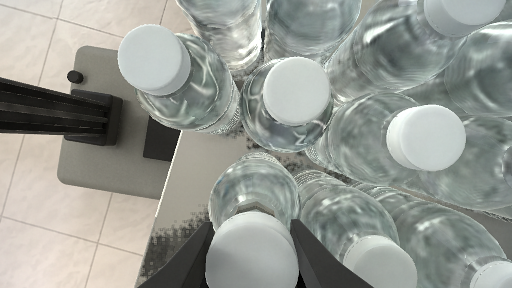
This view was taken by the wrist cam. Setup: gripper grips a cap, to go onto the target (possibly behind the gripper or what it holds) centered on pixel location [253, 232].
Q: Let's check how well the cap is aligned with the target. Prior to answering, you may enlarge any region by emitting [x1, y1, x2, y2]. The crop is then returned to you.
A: [180, 158, 310, 288]
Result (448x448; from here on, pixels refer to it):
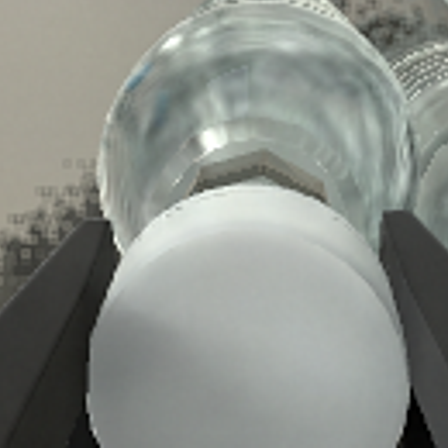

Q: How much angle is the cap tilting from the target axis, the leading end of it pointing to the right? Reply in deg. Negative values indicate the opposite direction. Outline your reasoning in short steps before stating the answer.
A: Leading end at [250, 327]
10 mm back along its center line: [248, 368]
If it were straight, that would be at [247, 365]
The difference has a component of 0.5 px to the right
At about 11.26 px/mm, that's 0.5 / 11.26 = 0.0 mm
Its back end leans asin(0.0 / 10) = 0° that way
Final answer: 0

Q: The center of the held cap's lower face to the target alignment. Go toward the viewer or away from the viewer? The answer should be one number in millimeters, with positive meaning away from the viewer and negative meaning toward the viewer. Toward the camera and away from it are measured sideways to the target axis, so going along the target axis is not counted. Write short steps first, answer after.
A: Leading end at [250, 327], target at [253, 256]
Gap along the axis ≈ 30.1 mm
Pushed straight on, it lands at [256, 244]
Its miss has a component of 12.2 px toward the viewer
Scale that way ≈ 8.0 px/mm
Offset = 12.2 / 8.0 = 1.5 mm
Final answer: 1.5

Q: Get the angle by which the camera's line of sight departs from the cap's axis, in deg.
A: 21

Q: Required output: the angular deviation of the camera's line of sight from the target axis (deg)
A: 16

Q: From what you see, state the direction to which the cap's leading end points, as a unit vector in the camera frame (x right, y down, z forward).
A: [0.01, -0.04, 1.00]
